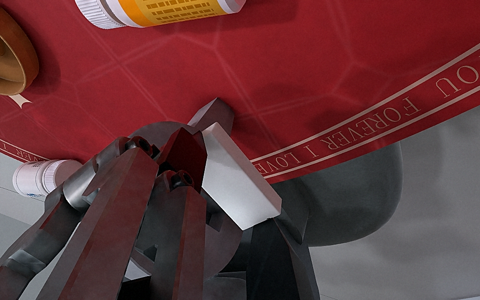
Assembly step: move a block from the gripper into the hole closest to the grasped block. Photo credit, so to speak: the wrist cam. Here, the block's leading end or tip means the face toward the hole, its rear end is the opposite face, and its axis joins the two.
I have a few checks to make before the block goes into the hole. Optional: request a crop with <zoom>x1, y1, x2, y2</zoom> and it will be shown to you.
<zoom>110, 110, 300, 300</zoom>
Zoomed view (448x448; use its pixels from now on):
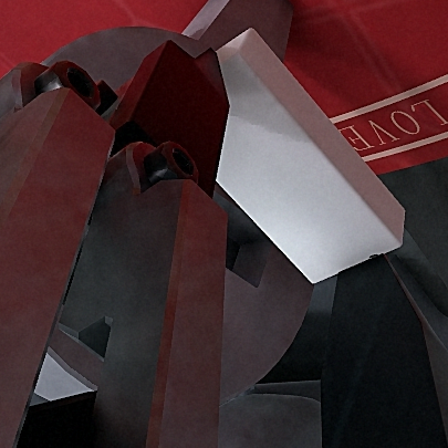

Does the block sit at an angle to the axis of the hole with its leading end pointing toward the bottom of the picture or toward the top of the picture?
Down

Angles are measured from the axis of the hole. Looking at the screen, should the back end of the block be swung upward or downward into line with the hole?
downward

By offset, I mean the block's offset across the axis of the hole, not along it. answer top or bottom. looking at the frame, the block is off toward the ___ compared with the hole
bottom

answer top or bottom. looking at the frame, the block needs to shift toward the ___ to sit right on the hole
top

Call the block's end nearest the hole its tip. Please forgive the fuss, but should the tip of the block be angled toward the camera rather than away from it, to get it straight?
No
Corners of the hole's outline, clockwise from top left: (103, 109), (275, 235), (257, 289), (72, 163)
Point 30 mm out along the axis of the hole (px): (269, 168)
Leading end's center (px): (242, 186)
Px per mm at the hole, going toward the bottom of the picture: 4.4

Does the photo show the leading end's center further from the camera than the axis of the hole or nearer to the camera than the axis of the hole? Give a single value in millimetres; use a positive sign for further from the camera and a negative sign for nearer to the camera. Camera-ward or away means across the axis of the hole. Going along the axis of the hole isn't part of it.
-4.0

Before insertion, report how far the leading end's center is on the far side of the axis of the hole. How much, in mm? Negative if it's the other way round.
-4.0
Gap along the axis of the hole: 25.0 mm
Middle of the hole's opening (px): (183, 202)
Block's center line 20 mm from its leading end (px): (319, 144)
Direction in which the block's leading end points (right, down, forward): [-0.77, 0.46, 0.44]
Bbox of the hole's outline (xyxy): [72, 109, 275, 289]

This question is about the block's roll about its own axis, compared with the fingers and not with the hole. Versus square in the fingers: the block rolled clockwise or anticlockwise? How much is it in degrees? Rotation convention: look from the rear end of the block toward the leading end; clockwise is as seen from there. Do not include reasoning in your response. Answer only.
0 degrees
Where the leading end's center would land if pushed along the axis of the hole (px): (171, 213)
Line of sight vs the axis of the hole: 37 degrees

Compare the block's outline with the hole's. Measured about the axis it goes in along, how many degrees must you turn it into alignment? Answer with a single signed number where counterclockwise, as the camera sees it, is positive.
+11 degrees

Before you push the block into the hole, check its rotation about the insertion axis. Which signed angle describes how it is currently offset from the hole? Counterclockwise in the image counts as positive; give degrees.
-11°
